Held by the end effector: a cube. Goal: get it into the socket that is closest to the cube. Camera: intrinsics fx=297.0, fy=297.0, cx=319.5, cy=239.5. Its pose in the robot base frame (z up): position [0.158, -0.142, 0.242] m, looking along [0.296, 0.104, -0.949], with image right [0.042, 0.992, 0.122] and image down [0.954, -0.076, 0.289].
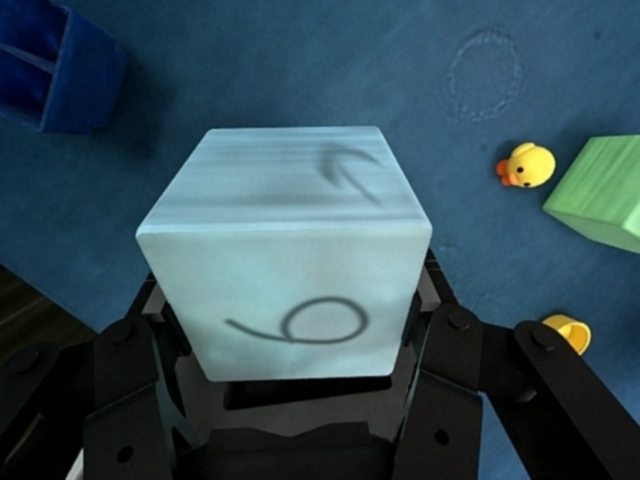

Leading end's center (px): (301, 305)
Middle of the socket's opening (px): (302, 318)
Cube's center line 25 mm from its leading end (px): (299, 266)
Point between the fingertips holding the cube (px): (297, 249)
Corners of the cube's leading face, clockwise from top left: (239, 256), (362, 254), (391, 376), (208, 383)
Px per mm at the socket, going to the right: 2.0
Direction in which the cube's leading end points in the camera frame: [-0.01, 0.78, 0.63]
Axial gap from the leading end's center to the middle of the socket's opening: 13.2 mm
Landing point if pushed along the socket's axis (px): (301, 318)

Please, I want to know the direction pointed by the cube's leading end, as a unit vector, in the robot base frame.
[0.93, -0.01, -0.37]

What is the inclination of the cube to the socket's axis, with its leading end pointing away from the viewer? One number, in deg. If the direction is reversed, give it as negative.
-11

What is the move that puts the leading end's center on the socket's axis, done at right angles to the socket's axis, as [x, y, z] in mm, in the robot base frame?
[0.3, 0.4, 0.4]

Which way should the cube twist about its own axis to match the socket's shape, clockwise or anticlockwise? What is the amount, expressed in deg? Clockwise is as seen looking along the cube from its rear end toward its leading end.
5° anticlockwise
